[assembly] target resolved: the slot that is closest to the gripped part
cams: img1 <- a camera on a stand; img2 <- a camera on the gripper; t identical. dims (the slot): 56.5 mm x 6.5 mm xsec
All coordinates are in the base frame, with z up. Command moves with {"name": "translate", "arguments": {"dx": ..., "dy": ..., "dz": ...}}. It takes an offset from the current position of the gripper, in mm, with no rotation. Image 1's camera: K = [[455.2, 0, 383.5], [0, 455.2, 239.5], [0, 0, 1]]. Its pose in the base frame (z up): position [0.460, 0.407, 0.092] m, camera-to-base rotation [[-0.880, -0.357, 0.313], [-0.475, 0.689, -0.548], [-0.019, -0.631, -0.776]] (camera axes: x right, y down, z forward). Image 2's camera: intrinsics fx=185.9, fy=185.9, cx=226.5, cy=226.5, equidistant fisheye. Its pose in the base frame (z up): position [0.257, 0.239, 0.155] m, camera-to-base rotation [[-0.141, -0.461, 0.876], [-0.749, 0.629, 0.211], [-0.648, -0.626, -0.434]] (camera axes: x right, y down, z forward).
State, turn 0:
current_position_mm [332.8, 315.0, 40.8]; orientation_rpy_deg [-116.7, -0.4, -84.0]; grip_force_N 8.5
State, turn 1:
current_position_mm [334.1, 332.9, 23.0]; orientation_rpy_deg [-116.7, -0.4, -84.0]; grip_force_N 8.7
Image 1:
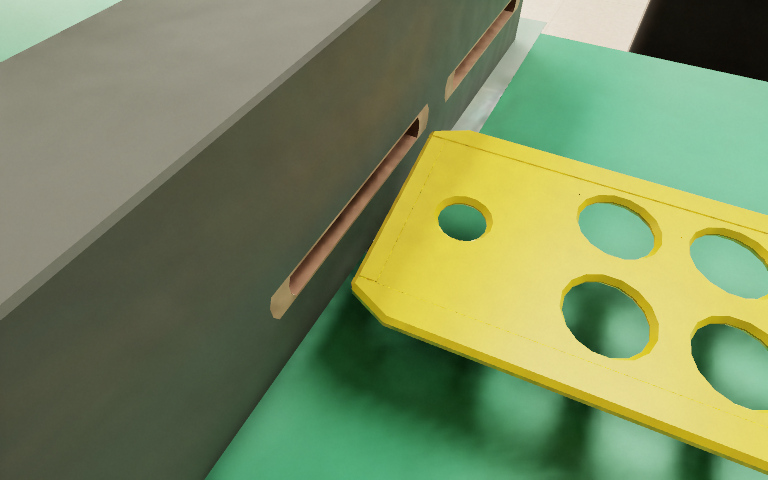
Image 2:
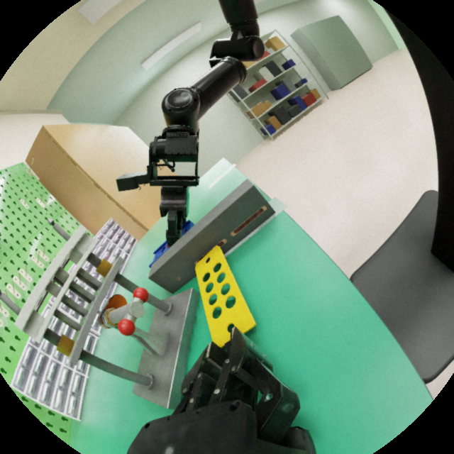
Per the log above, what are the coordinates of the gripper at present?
[334.1, 332.9, 23.0]
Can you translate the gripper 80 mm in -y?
{"name": "translate", "arguments": {"dx": 0.0, "dy": -80.0, "dz": 0.0}}
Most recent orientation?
[-116.7, -0.4, -84.0]
